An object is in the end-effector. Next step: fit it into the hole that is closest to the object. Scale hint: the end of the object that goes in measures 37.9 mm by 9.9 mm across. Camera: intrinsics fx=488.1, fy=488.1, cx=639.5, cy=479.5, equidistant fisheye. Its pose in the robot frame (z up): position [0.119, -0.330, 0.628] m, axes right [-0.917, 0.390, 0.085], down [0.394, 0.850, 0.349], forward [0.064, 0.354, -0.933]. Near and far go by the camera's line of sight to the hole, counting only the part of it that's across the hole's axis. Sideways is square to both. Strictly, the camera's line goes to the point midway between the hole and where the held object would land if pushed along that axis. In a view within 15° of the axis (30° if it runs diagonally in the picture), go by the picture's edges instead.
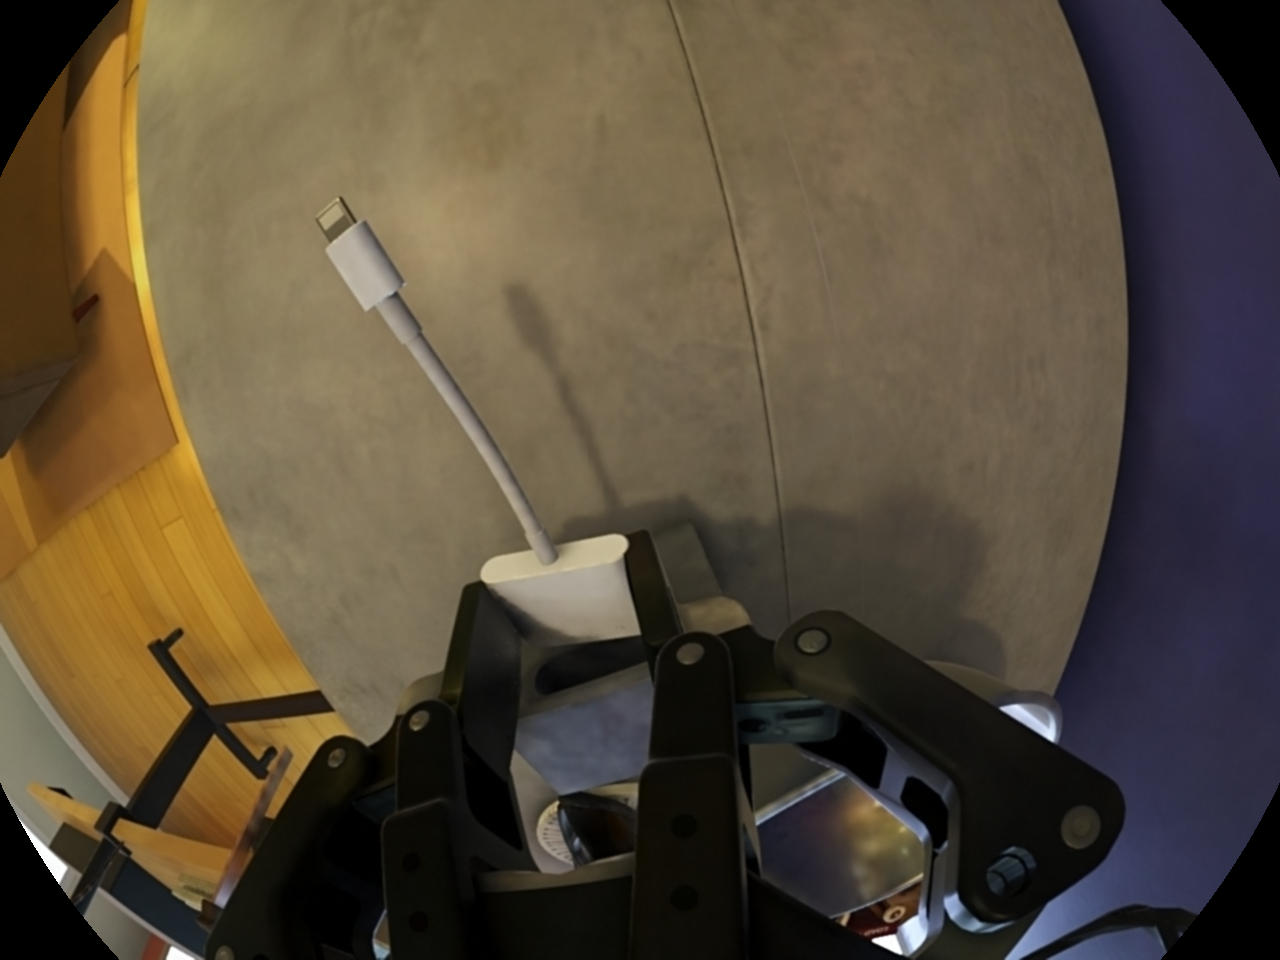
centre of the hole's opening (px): [605, 658]
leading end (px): [589, 630]
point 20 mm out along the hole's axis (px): [569, 601]
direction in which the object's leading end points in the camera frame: [0.28, 0.78, 0.57]
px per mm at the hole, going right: 3.9
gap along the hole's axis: 4.9 mm
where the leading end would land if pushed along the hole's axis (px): [597, 643]
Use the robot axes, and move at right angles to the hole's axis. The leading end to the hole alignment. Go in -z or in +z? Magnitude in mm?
+z, 7.1 mm
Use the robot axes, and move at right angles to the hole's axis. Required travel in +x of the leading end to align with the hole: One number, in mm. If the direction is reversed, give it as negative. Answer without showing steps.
-1.9
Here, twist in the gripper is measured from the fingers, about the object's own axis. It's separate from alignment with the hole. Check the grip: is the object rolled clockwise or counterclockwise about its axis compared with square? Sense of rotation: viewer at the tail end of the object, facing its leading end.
clockwise
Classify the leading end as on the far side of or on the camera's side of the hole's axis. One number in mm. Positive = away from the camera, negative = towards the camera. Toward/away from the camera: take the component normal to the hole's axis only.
7.4
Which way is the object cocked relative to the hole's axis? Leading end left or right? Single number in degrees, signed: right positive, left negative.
0
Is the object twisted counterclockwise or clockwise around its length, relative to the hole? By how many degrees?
clockwise, 11°
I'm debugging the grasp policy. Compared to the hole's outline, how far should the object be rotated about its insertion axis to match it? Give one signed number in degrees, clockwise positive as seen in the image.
-11°
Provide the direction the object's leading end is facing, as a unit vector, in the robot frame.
[0.09, 0.97, -0.24]
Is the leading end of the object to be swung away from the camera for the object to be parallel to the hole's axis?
no
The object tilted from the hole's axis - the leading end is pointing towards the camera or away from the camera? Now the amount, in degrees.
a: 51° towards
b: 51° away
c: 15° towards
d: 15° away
d
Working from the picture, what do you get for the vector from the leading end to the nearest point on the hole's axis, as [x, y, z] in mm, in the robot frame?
[-1.9, 0.0, 7.1]
